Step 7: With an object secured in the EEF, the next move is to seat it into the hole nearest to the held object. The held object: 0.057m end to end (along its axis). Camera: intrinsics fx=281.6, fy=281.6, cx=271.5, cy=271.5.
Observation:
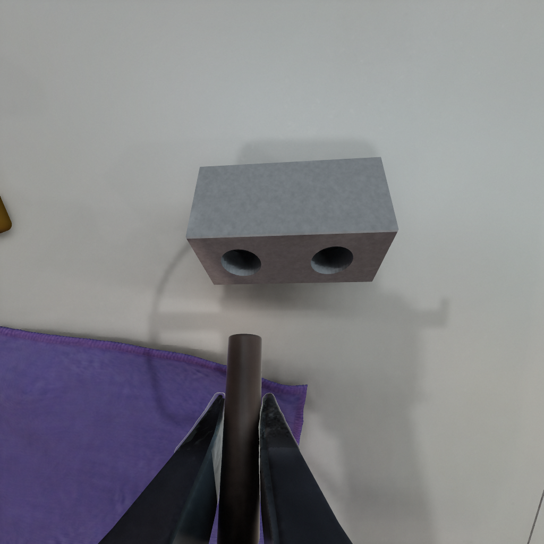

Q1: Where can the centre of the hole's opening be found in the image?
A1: (241, 263)
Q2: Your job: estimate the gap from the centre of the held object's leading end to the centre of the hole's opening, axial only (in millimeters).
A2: 25.9 mm
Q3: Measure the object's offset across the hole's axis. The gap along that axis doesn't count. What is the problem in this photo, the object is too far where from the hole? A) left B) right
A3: B
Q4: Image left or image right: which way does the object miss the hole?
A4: Image right
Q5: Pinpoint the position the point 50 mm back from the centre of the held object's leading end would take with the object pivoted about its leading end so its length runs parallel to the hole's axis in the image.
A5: (233, 516)
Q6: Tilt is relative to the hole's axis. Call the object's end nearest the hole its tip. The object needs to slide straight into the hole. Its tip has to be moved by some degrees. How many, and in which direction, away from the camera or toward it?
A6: 7 degrees, away from the camera.
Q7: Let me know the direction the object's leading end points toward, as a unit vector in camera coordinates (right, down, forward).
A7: [0.00, -0.93, 0.37]
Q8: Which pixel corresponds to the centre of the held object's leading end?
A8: (245, 337)
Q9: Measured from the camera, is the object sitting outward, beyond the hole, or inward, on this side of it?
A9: Outward
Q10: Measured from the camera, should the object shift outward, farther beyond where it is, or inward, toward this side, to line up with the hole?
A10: Inward
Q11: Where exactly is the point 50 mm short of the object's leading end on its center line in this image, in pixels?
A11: (239, 508)
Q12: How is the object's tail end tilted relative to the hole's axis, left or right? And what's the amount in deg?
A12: right, 2 degrees
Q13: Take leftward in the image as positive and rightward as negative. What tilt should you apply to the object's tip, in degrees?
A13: -2°
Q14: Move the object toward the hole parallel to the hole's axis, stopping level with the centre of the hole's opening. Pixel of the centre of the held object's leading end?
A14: (249, 273)
